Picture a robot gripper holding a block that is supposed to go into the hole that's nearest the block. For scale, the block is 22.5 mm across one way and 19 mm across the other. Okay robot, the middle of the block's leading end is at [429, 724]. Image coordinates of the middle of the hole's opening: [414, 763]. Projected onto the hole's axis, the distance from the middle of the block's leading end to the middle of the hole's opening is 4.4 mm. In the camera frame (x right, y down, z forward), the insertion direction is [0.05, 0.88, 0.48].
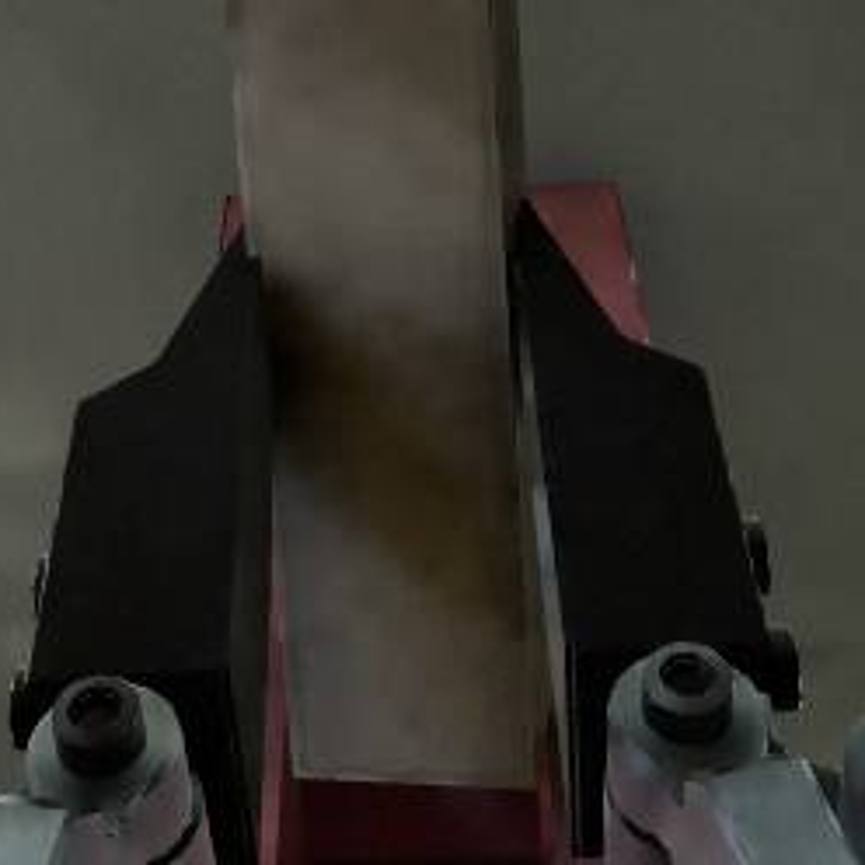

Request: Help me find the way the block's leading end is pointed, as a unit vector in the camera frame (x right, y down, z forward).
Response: [0.07, 0.98, 0.20]
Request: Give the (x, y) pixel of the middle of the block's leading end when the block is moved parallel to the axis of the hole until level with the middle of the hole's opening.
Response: [430, 756]
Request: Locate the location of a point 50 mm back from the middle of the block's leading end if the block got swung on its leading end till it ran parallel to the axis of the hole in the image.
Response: [408, 303]
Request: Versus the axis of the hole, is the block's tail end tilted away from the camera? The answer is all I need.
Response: Yes
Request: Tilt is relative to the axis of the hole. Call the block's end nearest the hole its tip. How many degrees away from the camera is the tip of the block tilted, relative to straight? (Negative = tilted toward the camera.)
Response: -17°
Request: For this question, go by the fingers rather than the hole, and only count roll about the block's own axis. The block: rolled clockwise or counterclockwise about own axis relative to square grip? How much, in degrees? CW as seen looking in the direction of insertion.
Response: Clockwise, 10°
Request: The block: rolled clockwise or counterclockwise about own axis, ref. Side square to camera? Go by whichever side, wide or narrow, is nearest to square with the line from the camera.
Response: Clockwise
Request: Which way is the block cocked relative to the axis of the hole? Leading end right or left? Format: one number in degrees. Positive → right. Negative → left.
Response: 1
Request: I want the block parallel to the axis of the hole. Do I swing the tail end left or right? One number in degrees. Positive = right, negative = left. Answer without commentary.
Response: 1
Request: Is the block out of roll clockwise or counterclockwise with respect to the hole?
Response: Clockwise
